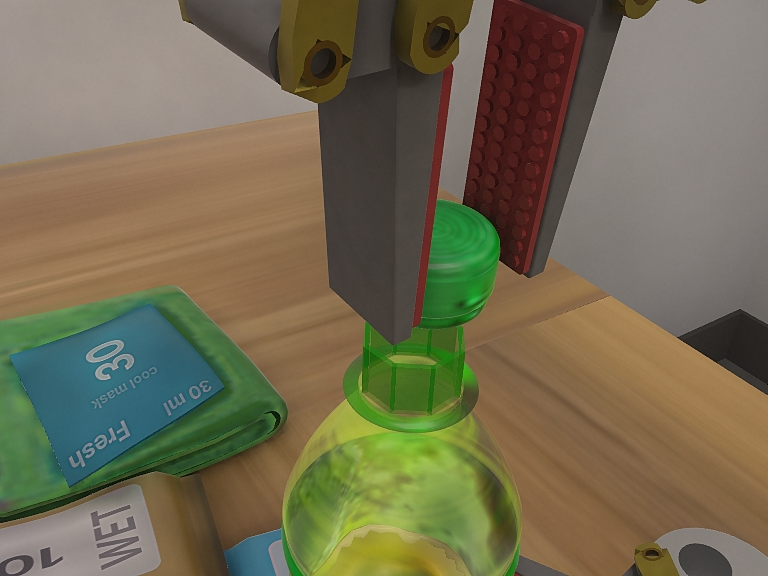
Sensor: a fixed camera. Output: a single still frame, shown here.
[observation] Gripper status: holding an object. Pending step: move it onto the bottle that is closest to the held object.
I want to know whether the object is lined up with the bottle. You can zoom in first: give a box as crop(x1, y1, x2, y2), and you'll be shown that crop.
crop(330, 210, 540, 420)
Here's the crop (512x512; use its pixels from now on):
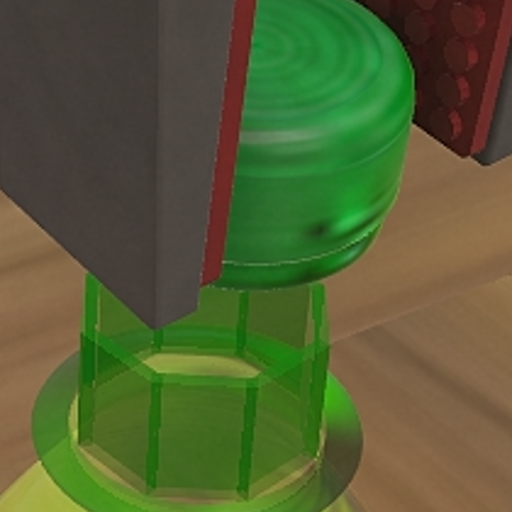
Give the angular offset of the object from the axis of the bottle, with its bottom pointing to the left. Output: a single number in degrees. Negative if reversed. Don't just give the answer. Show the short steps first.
Bottom at [237, 195]
10 mm back along its center line: [246, 110]
If it were straight, that would be at [244, 104]
The difference has a component of 2.5 px to the right
At about 10.92 px/mm, that's 2.5 / 10.92 = 0.2 mm
Its tail end leans asin(0.2 / 10) = 1° that way, so its bottom points to the left
So: 1
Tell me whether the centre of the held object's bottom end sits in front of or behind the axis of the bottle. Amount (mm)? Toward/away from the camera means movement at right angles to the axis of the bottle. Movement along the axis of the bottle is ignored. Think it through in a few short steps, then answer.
Bottom at [237, 195], bottle at [205, 308]
Gap along the axis ≈ 7.3 mm
Pushed straight on, it lands at [232, 258]
Its miss has a component of 51.7 px away from the viewer
Scale that way ≈ 6.09 px/mm
Offset = 51.7 / 6.09 = 8.5 mm
So: 8.5 mm behind
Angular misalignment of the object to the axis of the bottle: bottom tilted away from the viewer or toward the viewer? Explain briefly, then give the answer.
If it were straight, the object would be seen about 57° from end-on
It's seen about 52° from end-on
Its tail end leans 57 - 52 = 5° toward the viewer, so its bottom points away from the viewer
So: Away
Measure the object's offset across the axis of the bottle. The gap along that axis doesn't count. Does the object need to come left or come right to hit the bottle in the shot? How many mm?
Left, 2.2 mm
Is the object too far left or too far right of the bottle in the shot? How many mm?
Right, 2.2 mm
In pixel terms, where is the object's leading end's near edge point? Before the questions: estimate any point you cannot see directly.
[230, 292]
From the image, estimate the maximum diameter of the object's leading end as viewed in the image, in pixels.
296
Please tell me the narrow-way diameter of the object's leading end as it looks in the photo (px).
182
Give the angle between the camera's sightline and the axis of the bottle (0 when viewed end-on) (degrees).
54
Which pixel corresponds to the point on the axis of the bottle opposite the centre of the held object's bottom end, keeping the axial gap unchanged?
[210, 244]
